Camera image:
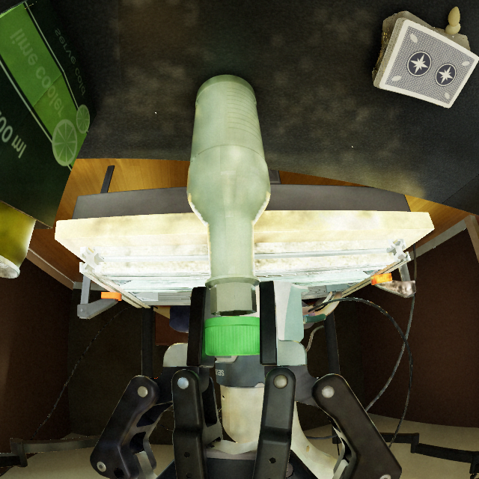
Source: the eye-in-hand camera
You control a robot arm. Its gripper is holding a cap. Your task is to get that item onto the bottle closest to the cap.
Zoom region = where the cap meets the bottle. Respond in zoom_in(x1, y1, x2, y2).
zoom_in(180, 270, 280, 370)
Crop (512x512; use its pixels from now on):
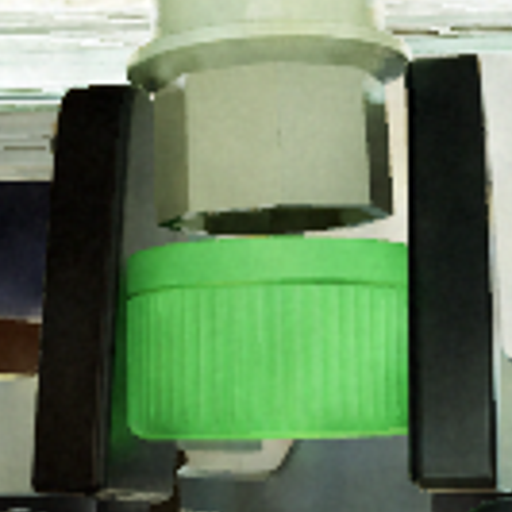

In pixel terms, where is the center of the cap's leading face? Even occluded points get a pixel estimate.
(278,259)

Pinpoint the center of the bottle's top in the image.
(276,221)

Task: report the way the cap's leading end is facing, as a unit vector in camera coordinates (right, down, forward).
[-0.03, -0.89, 0.45]

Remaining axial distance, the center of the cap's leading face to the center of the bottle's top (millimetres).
4 mm

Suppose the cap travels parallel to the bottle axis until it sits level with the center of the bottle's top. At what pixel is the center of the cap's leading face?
(276,218)

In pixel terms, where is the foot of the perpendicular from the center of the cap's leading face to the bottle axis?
(278,261)

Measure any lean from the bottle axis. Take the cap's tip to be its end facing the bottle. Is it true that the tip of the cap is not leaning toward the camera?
Yes

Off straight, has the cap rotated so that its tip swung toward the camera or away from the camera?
Away from the camera

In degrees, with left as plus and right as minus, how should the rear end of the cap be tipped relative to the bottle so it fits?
-1.6°

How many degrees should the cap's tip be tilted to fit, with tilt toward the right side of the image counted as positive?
-1.6°

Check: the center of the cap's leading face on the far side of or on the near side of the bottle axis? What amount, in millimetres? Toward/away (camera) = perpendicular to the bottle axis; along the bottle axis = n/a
Can't tell exactly from this view: probably between 12 mm to the near side and 0 mm. I'd look again from closer, or from another side.
